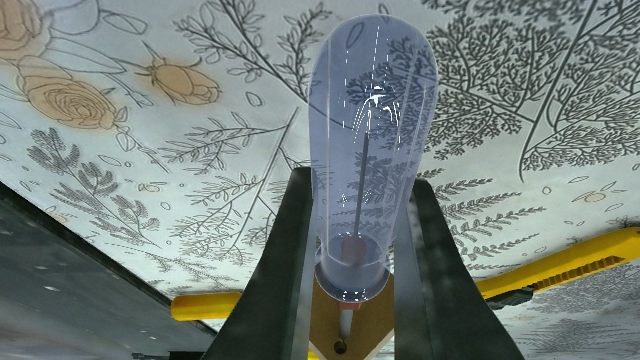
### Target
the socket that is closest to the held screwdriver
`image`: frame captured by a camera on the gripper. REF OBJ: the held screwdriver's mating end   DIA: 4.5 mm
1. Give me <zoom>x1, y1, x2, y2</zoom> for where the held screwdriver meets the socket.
<zoom>280, 260, 380, 360</zoom>
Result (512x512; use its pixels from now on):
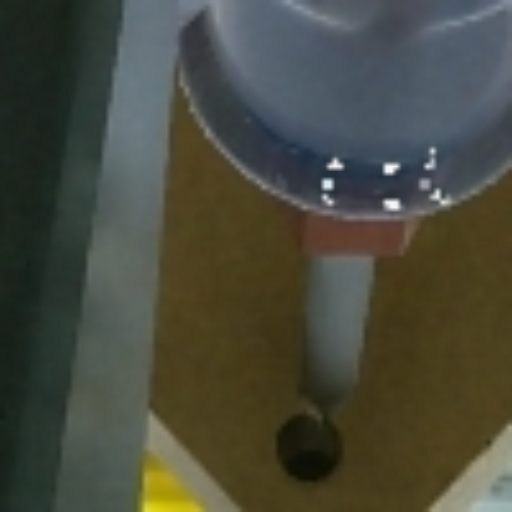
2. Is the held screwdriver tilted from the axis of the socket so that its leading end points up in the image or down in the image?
Down
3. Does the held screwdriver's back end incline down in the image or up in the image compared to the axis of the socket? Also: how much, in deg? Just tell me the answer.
Up, 4°
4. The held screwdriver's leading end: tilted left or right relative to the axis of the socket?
Left
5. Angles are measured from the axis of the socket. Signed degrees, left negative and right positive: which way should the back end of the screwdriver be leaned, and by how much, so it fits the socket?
-2°
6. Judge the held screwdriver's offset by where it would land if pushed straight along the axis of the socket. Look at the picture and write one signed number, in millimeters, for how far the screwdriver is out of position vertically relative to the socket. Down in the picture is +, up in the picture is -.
-2.1 mm
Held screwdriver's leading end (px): [324, 406]
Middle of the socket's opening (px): [309, 446]
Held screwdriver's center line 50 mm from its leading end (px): [346, 215]
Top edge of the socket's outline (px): [308, 412]
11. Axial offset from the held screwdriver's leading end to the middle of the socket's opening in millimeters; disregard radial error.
Hard to tell when looking along the axis: probably 0 to 14 mm. A side view would help.
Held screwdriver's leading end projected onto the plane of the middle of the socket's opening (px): [324, 421]
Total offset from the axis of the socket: 2.5 mm
